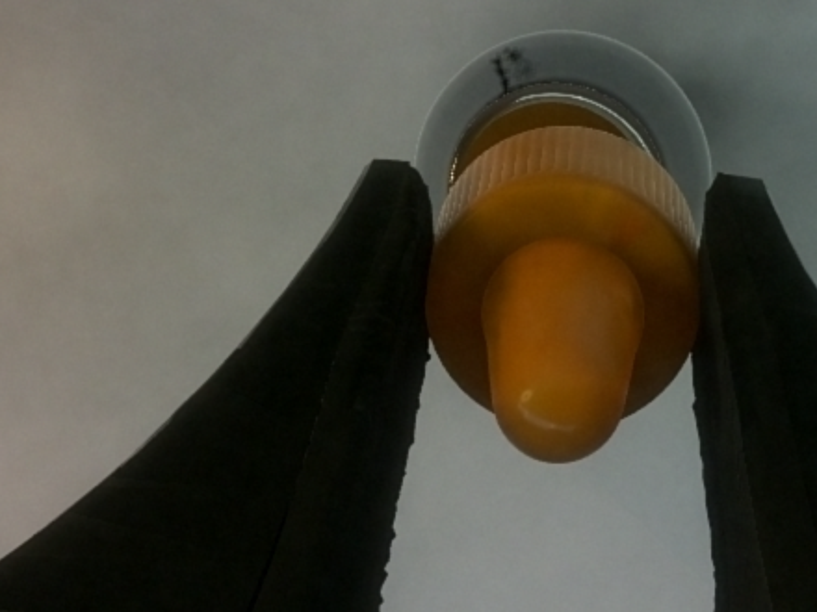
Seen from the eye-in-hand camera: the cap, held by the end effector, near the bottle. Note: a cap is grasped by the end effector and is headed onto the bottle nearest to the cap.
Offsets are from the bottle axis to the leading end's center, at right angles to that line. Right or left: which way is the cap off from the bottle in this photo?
It's off to the right.
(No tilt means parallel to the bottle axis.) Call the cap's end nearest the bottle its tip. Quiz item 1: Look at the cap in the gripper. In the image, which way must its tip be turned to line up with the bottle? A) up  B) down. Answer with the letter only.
B
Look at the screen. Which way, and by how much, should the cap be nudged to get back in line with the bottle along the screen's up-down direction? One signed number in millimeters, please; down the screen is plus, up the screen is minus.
-5.7 mm
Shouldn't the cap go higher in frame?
Yes
